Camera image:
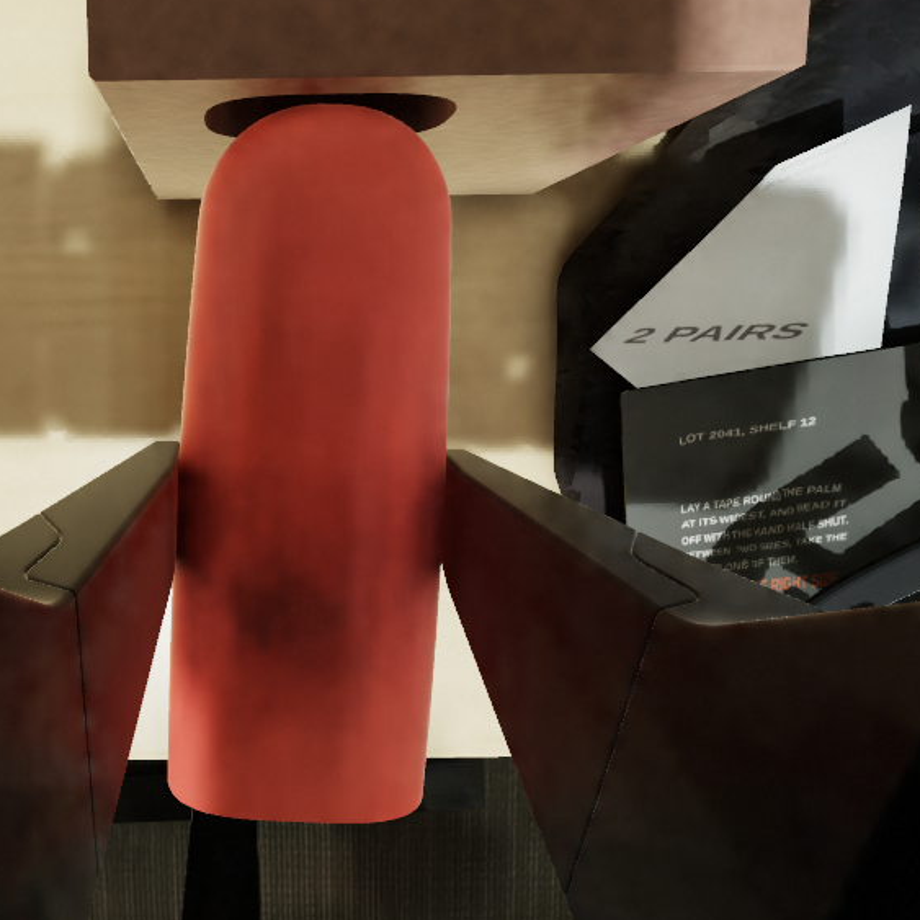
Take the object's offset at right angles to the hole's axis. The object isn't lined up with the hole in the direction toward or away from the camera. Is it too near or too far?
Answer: Too near
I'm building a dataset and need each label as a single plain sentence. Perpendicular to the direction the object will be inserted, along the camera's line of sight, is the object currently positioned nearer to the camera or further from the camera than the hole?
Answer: It is positioned nearer to the camera.
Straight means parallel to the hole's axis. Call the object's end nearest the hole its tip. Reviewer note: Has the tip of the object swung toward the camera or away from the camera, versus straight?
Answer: The tip has swung 7° toward the camera.
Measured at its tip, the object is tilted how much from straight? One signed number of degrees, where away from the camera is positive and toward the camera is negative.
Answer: -7°
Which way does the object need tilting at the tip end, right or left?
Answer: Left
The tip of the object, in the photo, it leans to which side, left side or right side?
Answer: right
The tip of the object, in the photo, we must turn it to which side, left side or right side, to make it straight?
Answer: left
